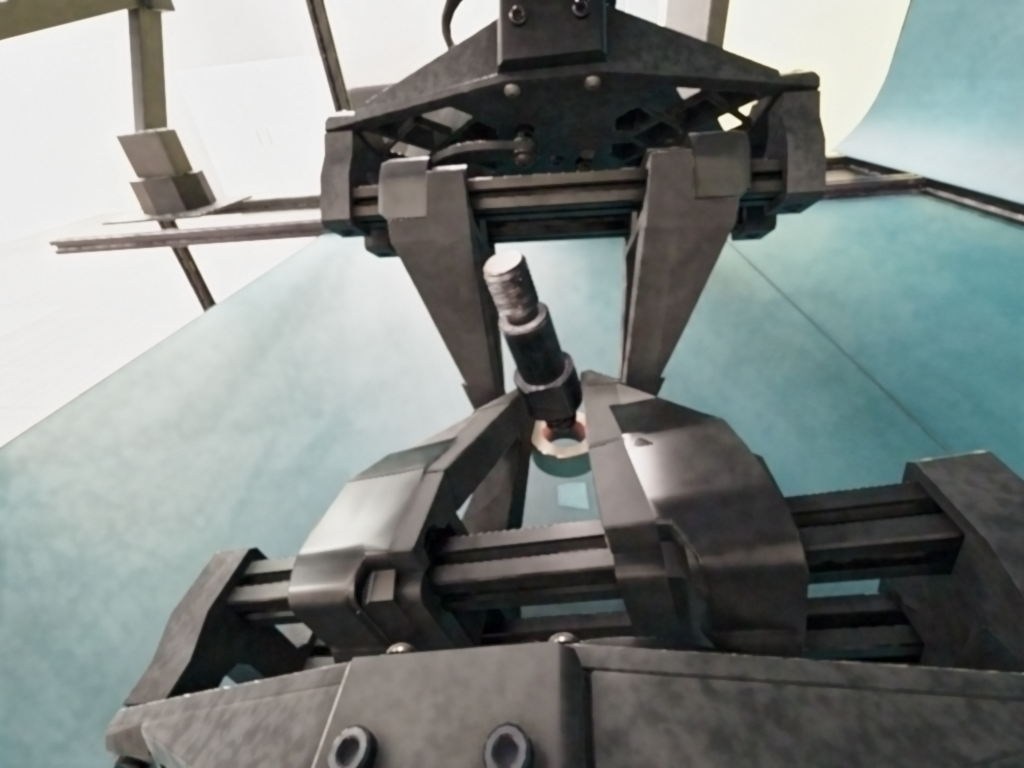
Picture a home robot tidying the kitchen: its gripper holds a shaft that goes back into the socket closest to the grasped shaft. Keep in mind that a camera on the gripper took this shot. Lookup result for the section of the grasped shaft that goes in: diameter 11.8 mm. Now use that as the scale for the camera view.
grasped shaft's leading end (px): (561, 420)
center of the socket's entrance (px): (564, 432)
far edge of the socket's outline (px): (564, 418)
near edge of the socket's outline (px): (565, 446)
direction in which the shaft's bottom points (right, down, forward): [0.30, 0.67, 0.68]
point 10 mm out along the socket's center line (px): (564, 409)
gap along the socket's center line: 2.3 mm
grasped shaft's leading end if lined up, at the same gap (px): (564, 427)

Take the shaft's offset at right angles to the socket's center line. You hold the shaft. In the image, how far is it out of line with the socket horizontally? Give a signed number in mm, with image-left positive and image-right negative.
+1.0 mm

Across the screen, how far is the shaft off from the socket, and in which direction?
1.0 mm to the left

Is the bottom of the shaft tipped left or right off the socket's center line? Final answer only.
right

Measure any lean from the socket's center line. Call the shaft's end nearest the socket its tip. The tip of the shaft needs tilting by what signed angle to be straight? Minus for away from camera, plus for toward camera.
+12°

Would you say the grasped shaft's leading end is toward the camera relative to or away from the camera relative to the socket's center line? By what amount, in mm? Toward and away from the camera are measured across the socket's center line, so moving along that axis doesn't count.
away, 3.5 mm

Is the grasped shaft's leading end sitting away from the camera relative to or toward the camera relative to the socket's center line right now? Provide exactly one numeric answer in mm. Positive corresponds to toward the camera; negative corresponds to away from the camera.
-3.5
